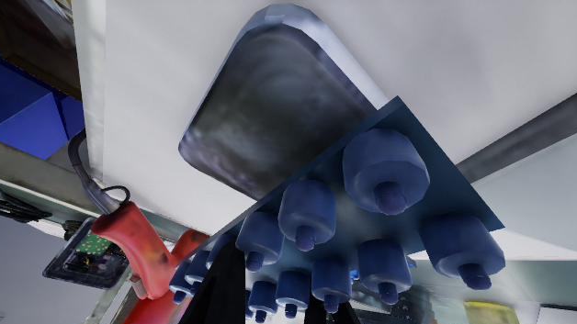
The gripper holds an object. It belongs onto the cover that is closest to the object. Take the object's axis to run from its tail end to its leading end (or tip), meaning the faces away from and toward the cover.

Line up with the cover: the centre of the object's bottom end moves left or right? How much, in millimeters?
left, 5.4 mm

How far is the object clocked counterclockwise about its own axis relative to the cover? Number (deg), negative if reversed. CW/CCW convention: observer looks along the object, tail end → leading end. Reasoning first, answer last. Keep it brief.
Across its leading end, its midline runs from (237, 216) to (322, 268)
Matched to the cover, that would run from (238, 215) to (321, 269)
So it's rolled about 2° counterclockwise
So: 2

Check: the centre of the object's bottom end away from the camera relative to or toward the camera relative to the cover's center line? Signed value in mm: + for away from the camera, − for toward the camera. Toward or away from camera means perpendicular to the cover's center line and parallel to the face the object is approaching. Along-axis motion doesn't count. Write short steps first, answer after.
Leading end at (283, 244), cover at (290, 171)
Gap along the axis ≈ 36.8 mm
Pushed straight on, it lands at (295, 188)
Its miss has a component of 15.4 px away from the camera
Scale that way ≈ 0.85 px/mm
Offset = 15.4 / 0.85 = 18.1 mm
So: 18.1

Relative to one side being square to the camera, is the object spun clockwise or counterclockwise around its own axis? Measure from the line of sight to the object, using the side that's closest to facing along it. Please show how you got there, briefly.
Across its leading end, its midline runs from (237, 216) to (322, 268)
Square to the camera, that would run from (229, 233) to (340, 256)
So it's rolled about 35° clockwise
So: clockwise

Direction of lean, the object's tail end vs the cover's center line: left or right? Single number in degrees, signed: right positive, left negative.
1

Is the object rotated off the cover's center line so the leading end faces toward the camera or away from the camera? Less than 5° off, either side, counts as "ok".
away

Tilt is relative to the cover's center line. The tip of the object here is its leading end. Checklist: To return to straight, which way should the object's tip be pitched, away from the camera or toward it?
The tip should be pitched 15° toward the camera.
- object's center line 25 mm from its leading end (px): (274, 296)
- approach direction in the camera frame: [0.20, -0.78, 0.59]
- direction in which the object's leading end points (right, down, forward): [0.16, -0.61, 0.78]
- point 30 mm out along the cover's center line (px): (278, 219)
